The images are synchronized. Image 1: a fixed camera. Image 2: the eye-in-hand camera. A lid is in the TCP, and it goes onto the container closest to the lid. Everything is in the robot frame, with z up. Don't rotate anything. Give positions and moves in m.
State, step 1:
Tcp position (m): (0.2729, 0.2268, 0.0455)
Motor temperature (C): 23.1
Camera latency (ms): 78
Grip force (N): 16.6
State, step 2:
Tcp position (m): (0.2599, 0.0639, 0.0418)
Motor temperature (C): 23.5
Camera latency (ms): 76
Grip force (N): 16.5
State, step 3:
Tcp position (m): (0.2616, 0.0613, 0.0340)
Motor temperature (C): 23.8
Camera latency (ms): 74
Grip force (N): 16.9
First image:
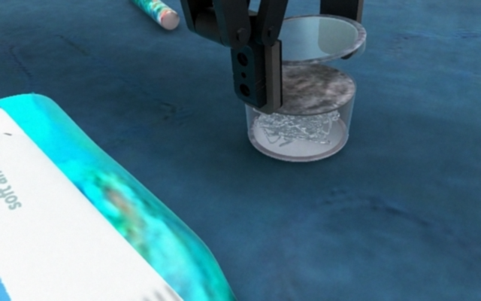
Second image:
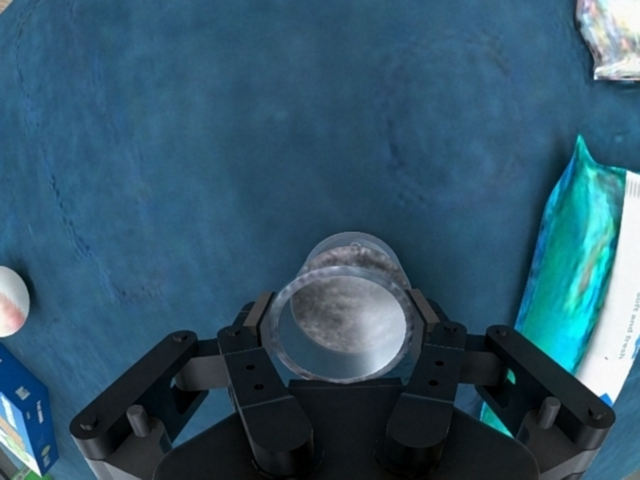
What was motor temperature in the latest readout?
23.8 C

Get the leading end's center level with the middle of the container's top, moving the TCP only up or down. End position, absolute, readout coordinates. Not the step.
(0.2616, 0.0613, 0.0146)

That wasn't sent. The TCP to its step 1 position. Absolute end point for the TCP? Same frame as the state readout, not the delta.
(0.2729, 0.2268, 0.0455)

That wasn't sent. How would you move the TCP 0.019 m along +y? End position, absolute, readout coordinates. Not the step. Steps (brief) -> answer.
Now at (0.2616, 0.0613, 0.0340)
Move by (0.0000, 0.0190, 0.0000)
x: 0.2616 + 0.0000 = 0.2616
y: 0.0613 + 0.0190 = 0.0803
z: 0.0340 + 0.0000 = 0.0340
So: (0.2616, 0.0803, 0.0340)
